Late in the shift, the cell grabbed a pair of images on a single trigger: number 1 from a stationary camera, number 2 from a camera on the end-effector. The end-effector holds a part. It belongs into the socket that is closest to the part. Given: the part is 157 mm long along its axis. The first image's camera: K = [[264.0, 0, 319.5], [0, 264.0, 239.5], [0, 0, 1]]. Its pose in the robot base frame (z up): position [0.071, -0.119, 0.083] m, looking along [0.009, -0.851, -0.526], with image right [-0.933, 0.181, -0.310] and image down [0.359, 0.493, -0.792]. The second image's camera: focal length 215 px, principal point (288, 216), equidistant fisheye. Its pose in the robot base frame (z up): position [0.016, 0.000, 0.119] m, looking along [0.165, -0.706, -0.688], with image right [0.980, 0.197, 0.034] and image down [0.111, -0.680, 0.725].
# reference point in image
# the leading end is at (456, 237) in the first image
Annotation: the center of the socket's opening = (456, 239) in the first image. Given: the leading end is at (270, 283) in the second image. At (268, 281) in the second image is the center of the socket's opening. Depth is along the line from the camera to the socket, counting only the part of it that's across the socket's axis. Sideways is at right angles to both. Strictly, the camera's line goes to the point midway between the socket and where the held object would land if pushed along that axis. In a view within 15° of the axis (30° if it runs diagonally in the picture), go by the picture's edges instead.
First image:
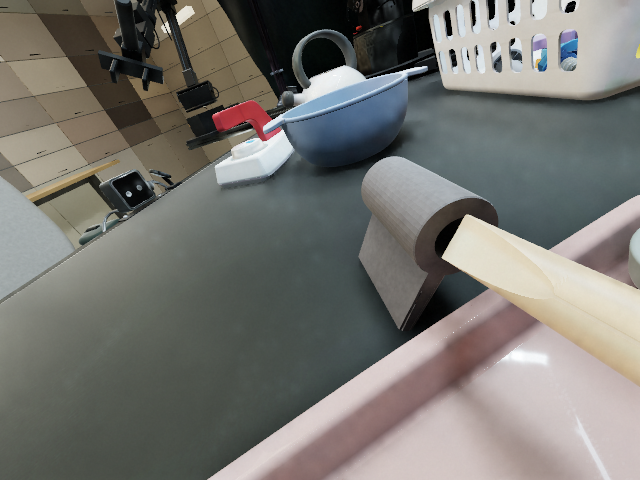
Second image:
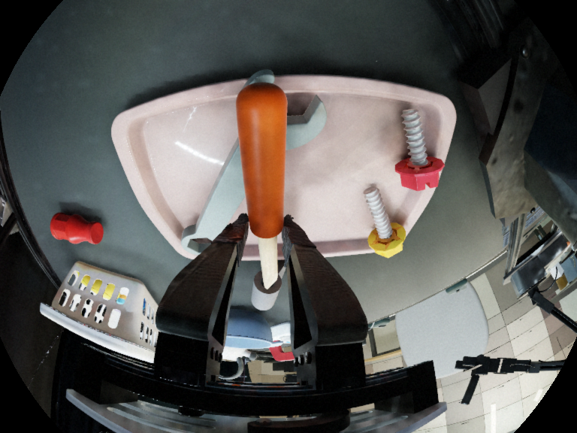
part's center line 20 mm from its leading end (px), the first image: (533, 279)
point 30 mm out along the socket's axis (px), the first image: (558, 320)
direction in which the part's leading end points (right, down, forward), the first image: [-0.33, -0.42, 0.84]
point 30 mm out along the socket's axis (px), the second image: (272, 264)
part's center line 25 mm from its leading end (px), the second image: (269, 270)
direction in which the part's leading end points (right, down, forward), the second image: [-0.04, 0.68, 0.73]
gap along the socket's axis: 3.3 mm
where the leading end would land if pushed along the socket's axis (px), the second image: (270, 285)
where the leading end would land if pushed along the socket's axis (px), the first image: (448, 231)
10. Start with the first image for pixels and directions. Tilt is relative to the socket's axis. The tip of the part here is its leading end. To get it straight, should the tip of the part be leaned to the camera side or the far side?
Lean it 5° to the far side.
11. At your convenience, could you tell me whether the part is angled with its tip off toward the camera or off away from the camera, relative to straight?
Toward
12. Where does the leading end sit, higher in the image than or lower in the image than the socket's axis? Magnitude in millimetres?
higher, 0.4 mm
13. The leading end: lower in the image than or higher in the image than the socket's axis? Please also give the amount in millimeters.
higher, 0.4 mm
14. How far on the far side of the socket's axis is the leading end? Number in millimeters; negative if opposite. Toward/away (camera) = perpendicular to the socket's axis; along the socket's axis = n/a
-4.3
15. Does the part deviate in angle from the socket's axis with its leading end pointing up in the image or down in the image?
down
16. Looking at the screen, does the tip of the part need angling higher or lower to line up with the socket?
Higher
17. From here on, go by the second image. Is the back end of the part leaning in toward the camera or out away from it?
toward
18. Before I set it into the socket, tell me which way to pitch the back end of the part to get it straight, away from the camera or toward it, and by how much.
Away from the camera by 3°
